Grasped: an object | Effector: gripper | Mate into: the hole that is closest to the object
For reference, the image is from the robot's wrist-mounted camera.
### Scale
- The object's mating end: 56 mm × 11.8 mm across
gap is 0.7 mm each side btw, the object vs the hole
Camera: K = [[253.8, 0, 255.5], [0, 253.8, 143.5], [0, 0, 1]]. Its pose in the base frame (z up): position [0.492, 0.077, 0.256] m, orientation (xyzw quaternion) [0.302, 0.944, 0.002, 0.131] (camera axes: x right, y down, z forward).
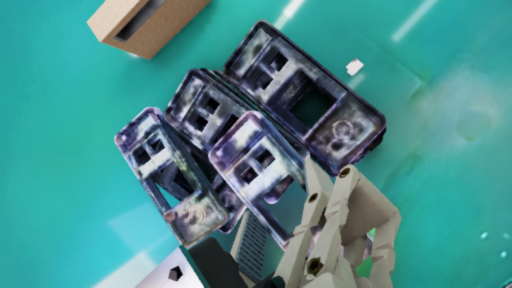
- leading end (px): x=230, y=131
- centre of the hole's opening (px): x=141, y=16
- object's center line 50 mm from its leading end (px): x=271, y=179
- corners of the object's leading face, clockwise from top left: x=248, y=109, x=253, y=109, x=214, y=151, x=207, y=152
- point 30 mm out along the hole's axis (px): x=160, y=43
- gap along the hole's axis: 133 mm
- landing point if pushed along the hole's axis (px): x=140, y=1
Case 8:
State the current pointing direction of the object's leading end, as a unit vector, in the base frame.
[0.13, -0.99, -0.07]
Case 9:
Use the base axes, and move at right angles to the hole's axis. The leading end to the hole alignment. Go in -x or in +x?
+x
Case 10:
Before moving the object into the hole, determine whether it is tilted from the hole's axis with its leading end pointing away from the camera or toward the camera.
away
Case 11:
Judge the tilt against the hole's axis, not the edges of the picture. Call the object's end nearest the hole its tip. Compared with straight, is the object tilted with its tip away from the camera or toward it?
It's tilted with its tip away from the camera.
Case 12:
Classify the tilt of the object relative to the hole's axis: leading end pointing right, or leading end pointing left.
left
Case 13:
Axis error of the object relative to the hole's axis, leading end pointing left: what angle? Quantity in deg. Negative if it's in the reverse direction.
6
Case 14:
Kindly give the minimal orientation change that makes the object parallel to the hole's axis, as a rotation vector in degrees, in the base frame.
[-4, 0, -7]
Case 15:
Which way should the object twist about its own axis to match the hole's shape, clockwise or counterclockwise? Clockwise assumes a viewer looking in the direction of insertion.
clockwise
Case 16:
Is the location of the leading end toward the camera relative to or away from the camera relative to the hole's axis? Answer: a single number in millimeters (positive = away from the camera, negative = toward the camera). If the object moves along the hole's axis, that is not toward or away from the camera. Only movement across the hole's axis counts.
-15
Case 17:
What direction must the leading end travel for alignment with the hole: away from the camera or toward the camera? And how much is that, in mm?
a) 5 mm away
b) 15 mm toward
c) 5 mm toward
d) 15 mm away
d
